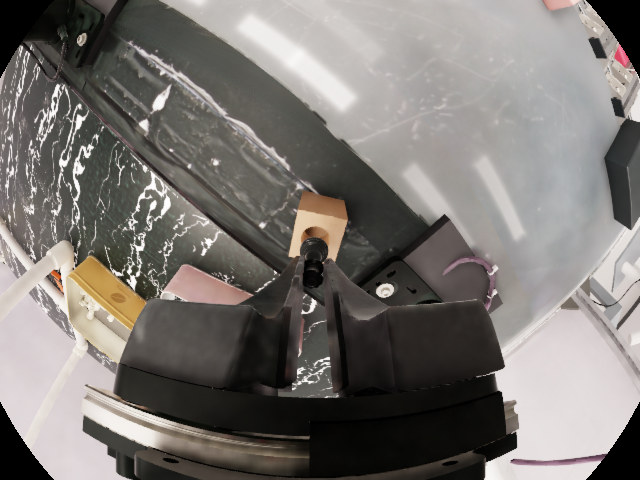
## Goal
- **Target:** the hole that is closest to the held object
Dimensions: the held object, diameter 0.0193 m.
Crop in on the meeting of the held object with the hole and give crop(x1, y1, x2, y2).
crop(270, 180, 390, 300)
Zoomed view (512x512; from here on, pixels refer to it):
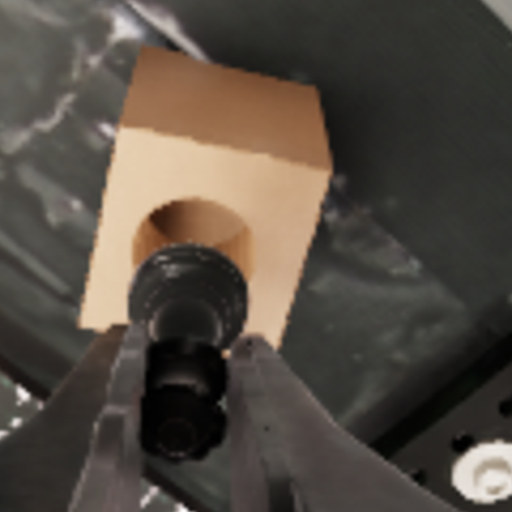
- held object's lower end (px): (188, 296)
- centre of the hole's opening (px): (193, 254)
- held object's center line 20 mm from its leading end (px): (183, 360)
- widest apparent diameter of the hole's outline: 126 px
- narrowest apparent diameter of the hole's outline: 110 px
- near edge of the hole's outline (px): (198, 197)
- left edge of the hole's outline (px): (130, 249)
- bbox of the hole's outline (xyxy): [130, 197, 256, 308]
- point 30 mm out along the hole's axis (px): (186, 343)
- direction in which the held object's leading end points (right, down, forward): [0.02, -0.41, 0.91]
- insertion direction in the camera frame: [0.02, -0.48, 0.88]
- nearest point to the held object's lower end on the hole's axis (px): (187, 338)
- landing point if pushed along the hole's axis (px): (195, 216)

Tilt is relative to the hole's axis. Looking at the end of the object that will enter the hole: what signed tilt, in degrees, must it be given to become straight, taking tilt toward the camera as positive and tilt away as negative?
4°

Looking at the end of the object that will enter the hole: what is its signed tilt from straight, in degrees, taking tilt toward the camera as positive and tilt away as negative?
-4°

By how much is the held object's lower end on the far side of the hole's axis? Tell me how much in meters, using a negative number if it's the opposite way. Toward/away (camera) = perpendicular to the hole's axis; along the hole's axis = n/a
-0.0079

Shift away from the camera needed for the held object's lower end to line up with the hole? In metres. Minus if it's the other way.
0.0079
